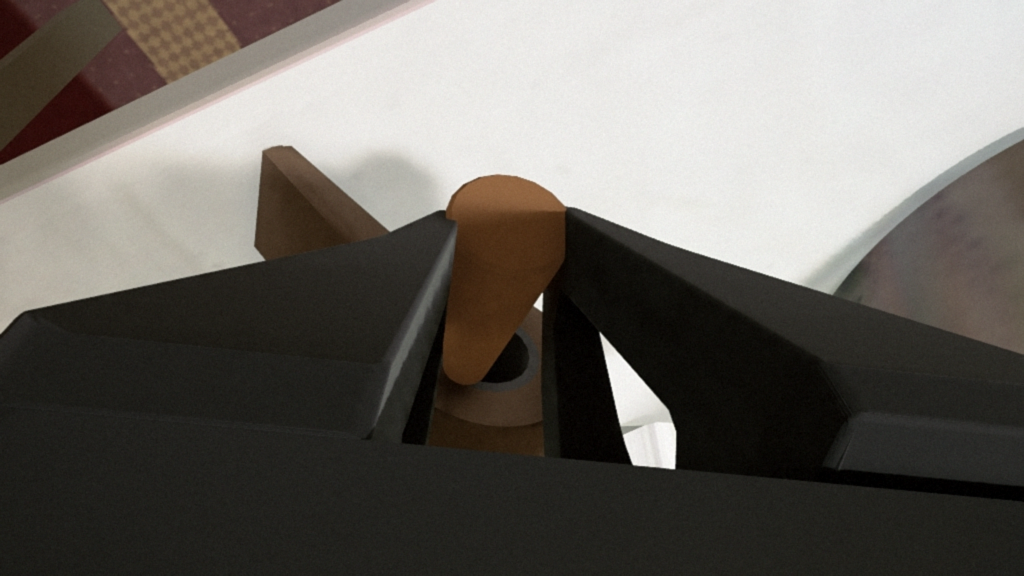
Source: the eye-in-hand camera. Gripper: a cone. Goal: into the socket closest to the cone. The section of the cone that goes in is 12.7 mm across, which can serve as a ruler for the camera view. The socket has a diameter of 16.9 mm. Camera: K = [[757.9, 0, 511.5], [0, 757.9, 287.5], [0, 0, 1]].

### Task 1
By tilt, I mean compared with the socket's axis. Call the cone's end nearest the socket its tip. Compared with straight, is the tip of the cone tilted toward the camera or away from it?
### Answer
The tip is tilted 16° away from the camera.
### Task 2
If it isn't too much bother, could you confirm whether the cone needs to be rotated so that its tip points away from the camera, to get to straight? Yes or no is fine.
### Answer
No
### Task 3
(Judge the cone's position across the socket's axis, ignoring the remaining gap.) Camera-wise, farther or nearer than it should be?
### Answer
Nearer
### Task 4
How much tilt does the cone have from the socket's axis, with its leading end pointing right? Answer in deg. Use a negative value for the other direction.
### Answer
0
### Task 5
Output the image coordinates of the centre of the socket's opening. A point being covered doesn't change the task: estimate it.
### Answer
(484, 348)
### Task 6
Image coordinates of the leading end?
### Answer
(464, 368)
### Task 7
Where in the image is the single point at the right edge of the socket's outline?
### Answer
(529, 363)
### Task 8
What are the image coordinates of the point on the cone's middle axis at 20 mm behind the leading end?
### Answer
(484, 304)
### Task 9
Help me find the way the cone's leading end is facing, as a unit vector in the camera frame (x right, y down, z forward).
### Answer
[-0.21, 0.57, 0.80]
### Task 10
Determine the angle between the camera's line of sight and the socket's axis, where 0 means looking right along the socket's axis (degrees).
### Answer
48°
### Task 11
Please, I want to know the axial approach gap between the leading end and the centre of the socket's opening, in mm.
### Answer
1 mm
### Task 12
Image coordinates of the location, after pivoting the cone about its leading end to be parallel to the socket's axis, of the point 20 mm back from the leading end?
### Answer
(494, 280)
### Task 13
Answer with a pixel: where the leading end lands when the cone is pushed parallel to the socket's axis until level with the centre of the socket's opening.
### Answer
(462, 373)
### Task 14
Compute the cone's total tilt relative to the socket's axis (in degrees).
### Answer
16°
